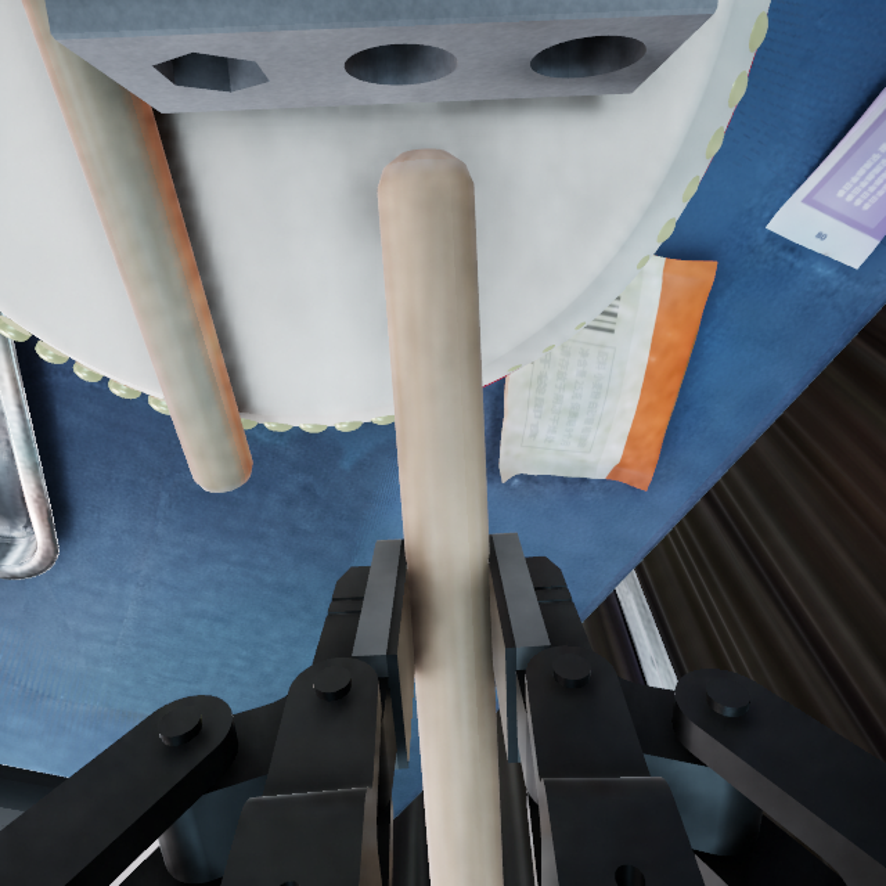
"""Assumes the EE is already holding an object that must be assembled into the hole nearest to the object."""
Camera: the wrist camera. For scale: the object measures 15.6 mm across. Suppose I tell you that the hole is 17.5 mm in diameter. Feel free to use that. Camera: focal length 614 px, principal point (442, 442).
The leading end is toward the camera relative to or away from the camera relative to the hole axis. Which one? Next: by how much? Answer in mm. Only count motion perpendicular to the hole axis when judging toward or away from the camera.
toward, 0.2 mm
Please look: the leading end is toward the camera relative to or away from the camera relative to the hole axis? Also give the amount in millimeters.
toward, 0.2 mm
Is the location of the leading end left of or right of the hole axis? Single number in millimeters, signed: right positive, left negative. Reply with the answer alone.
2.8
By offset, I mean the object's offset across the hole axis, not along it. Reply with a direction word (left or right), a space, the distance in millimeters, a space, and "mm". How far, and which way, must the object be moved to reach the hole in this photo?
left 2.8 mm
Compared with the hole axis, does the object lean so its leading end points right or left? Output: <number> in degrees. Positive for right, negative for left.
-1
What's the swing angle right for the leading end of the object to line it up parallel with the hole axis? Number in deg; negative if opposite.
1
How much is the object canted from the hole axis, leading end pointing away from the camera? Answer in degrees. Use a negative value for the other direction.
0
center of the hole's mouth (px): (401, 66)
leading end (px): (423, 154)
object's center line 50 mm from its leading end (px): (441, 456)
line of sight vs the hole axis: 72°
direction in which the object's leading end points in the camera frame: [-0.06, -0.97, -0.24]
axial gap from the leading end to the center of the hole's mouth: 12.8 mm
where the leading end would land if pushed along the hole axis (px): (419, 65)
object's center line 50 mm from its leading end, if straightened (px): (438, 456)
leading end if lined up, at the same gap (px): (406, 155)
